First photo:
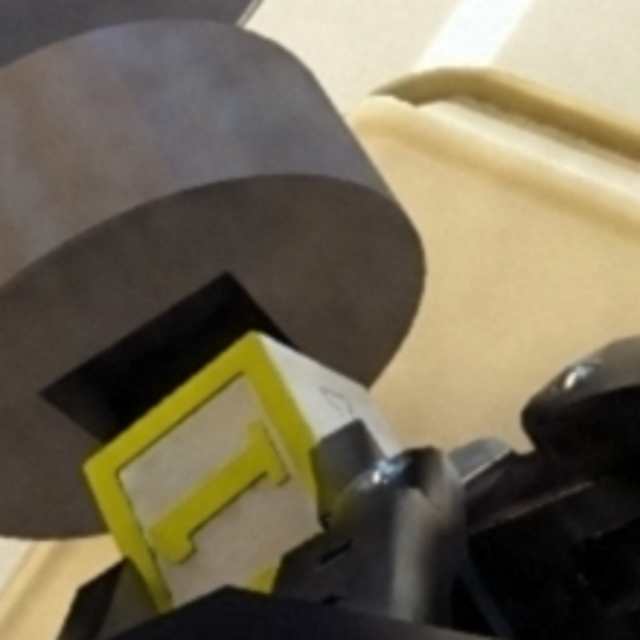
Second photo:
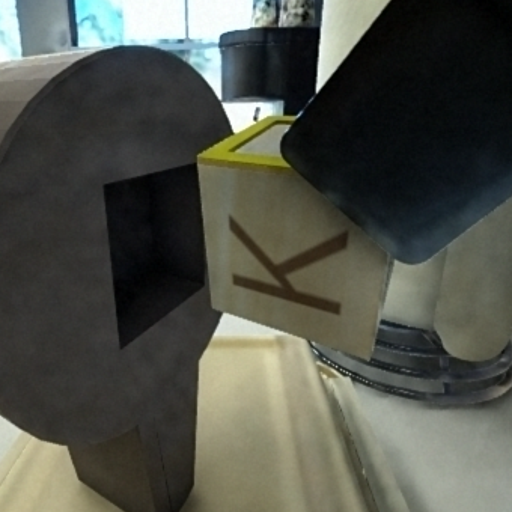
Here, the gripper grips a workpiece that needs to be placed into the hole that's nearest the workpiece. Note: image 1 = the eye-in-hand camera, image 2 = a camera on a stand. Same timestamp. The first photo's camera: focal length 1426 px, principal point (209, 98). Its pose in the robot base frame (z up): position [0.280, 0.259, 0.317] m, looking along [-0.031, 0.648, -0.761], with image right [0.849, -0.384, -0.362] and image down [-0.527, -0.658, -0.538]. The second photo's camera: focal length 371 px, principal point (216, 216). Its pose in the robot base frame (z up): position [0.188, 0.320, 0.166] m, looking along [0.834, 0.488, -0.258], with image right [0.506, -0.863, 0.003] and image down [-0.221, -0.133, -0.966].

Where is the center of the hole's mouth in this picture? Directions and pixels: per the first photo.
(181, 377)

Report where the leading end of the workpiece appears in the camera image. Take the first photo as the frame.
(229, 423)

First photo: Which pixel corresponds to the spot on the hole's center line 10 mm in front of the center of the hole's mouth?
(207, 433)

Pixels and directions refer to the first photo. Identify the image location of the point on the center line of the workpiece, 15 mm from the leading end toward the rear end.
(279, 520)

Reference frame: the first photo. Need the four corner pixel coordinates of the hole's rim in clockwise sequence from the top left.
(35, 393), (228, 270), (310, 363), (139, 471)

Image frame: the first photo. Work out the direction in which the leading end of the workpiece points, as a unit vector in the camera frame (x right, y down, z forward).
[-0.41, -0.67, 0.62]

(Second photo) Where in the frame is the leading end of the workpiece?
(240, 207)

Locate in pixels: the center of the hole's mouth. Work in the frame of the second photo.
(164, 246)

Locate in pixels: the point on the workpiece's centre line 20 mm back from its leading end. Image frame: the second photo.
(341, 225)

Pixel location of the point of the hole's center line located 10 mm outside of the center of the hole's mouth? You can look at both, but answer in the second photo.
(203, 254)

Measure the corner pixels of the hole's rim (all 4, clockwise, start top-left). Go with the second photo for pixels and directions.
(102, 184), (201, 161), (204, 286), (120, 350)

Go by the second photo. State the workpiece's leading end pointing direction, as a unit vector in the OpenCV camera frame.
[-0.87, -0.17, 0.47]

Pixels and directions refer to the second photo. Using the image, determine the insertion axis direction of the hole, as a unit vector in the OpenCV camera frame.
[-0.86, -0.13, 0.49]

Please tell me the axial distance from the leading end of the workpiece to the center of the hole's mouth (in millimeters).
16.0 mm

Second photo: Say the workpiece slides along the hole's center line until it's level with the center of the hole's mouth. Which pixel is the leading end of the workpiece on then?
(177, 198)

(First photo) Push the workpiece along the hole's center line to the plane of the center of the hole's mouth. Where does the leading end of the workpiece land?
(184, 331)

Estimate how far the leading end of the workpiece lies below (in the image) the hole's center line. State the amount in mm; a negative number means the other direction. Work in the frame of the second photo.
-10.9

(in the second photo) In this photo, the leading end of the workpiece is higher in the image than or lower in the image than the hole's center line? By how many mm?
higher, 10.9 mm

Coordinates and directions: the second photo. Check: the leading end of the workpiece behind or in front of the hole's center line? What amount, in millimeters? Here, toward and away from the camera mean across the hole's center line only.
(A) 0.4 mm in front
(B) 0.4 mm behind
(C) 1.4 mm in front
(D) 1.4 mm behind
D

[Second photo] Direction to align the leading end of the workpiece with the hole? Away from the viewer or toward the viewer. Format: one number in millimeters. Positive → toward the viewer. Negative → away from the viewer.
1.4

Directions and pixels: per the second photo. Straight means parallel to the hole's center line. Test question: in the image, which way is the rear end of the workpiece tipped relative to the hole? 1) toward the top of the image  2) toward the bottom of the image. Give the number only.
2

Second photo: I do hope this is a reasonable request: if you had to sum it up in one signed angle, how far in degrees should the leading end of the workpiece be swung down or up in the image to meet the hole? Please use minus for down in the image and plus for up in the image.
-2.1°

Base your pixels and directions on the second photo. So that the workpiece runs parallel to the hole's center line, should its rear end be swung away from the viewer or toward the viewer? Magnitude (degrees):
toward, 1.4 degrees

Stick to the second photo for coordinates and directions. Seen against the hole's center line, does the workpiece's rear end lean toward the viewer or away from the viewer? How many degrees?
away, 1.4 degrees

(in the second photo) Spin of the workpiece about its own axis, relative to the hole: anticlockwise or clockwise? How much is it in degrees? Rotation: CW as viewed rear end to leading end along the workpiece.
anticlockwise, 10.9 degrees

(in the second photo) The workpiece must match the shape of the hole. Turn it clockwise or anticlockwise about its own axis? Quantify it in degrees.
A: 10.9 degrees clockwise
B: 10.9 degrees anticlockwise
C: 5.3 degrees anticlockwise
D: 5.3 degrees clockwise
A

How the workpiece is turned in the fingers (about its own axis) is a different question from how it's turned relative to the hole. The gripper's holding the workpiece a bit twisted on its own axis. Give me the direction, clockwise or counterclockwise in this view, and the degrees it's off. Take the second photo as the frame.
Counterclockwise, 14.1°

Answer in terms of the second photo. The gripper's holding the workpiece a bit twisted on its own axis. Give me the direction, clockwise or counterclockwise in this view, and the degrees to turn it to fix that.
Clockwise, 14.1°
